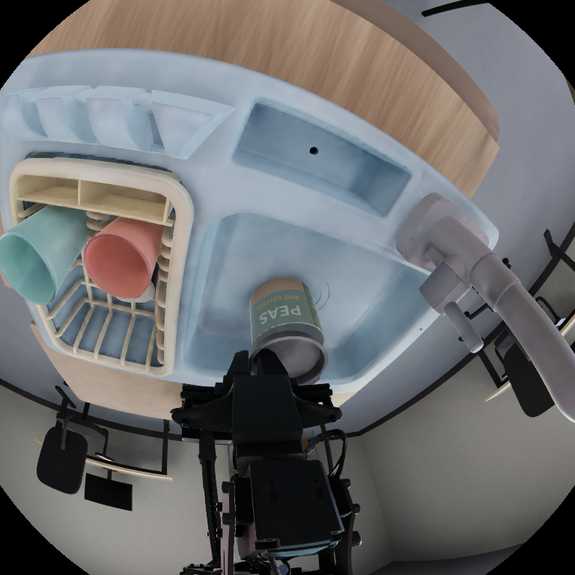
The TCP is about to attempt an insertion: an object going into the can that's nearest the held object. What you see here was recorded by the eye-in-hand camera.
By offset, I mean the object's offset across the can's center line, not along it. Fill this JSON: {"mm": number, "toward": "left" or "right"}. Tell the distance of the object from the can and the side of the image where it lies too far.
{"mm": 3.4, "toward": "left"}
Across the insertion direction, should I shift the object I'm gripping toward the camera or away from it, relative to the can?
I should shift it toward the camera.
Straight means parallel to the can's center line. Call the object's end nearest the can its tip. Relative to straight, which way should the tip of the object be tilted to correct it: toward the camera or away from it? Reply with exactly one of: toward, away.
toward
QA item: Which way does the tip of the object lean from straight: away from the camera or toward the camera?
The tip leans 10.7° away from the camera.
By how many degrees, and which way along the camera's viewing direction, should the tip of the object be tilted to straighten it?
10.7° toward the camera
